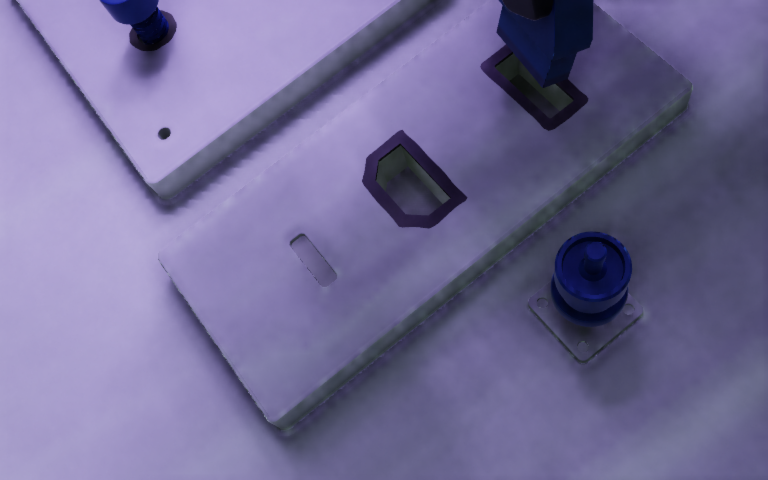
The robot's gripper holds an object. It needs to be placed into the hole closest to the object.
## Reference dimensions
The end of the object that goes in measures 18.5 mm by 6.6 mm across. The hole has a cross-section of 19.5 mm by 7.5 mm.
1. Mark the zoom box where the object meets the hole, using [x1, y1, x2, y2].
[430, 0, 610, 180]
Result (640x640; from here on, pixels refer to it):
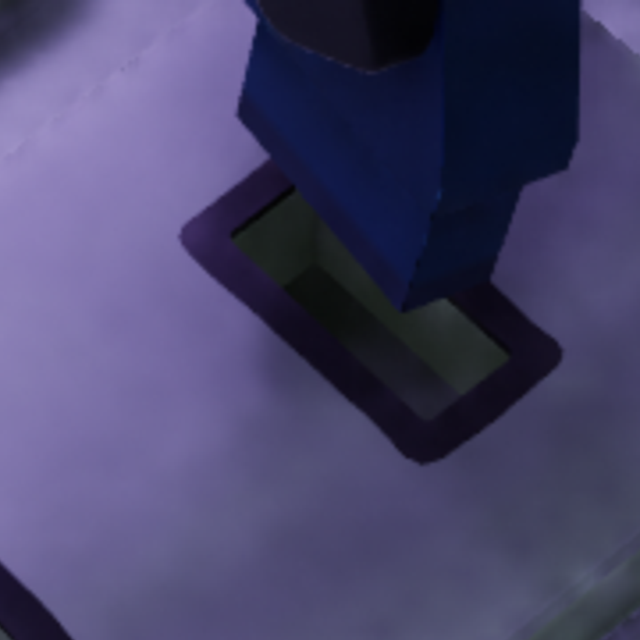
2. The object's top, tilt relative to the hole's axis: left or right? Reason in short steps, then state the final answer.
Lower end at (360, 195)
10 mm back along its center line: (397, 69)
If it were straight, that would be at (359, 94)
The difference has a component of 38.2 px right
At about 17.6 px/mm, that's 38.2 / 17.6 = 2.2 mm
Its top leans asin(2.2 / 10) = 13° that way, so its lower end points left
=> right
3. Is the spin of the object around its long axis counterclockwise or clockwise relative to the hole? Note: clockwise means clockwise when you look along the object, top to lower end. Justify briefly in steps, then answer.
Across its lower end, its midline runs from (316, 211) to (405, 179)
Matched to the hole, that would run from (320, 217) to (400, 174)
So it's rolled about 9° clockwise
=> clockwise
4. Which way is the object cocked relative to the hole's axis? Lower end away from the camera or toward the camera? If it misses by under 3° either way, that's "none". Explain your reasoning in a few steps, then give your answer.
Lower end at (360, 195)
10 mm back along its center line: (397, 69)
If it were straight, that would be at (359, 94)
The difference has a component of 27.1 px away from the camera
At about 14.27 px/mm, that's 27.1 / 14.27 = 1.9 mm
Its top leans asin(1.9 / 10) = 11° that way, so its lower end points toward the camera
=> toward
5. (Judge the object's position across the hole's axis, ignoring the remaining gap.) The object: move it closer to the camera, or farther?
Closer
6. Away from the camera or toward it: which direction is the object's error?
Away from the camera.
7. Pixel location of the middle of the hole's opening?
(367, 293)
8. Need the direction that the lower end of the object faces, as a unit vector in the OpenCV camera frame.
[-0.05, 0.53, 0.84]
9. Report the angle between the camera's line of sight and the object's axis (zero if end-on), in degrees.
47°
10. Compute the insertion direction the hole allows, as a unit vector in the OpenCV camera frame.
[0.18, 0.37, 0.91]
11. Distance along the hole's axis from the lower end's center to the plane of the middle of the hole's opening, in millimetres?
9.5 mm
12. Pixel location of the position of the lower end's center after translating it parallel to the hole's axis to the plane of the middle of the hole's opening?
(362, 281)
